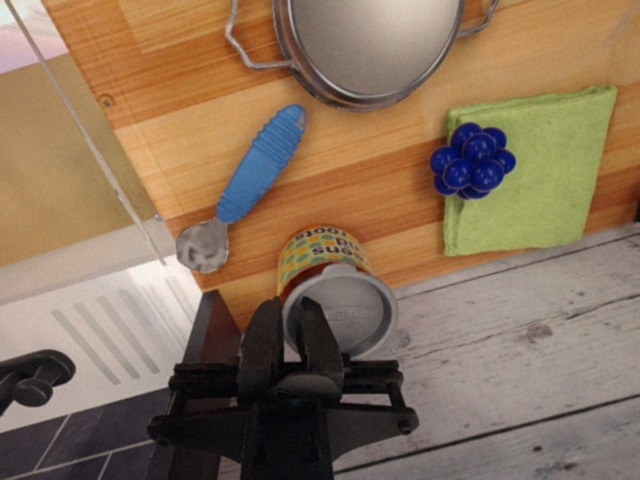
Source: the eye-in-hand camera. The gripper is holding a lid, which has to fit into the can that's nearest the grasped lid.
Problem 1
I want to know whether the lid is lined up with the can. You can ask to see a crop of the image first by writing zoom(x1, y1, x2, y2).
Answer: zoom(220, 180, 450, 410)
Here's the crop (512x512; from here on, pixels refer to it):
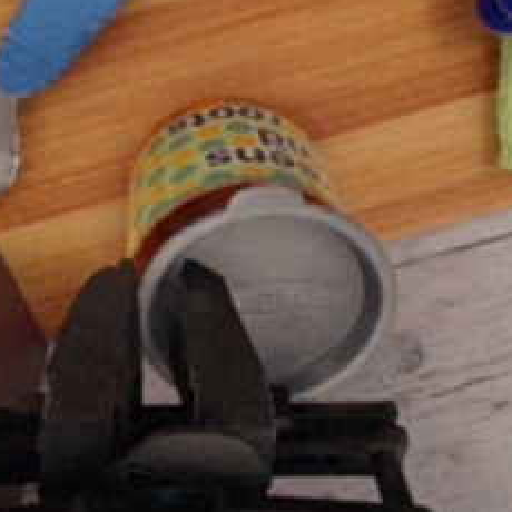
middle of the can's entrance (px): (246, 282)
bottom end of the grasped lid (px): (263, 298)
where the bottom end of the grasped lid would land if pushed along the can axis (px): (258, 275)
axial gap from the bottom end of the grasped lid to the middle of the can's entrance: 9 mm

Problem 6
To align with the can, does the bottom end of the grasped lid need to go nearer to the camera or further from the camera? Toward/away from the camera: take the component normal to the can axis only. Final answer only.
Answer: further

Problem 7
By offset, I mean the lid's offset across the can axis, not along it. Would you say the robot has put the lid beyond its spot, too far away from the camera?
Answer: No
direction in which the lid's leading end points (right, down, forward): [-0.08, -0.45, 0.89]
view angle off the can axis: 39°

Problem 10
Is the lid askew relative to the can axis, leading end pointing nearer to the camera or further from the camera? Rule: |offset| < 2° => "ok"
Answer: ok

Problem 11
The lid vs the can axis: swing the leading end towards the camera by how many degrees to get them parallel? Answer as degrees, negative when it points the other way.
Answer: 0
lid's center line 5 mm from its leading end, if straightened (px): (266, 311)
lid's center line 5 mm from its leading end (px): (266, 311)
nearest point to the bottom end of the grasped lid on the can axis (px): (250, 304)
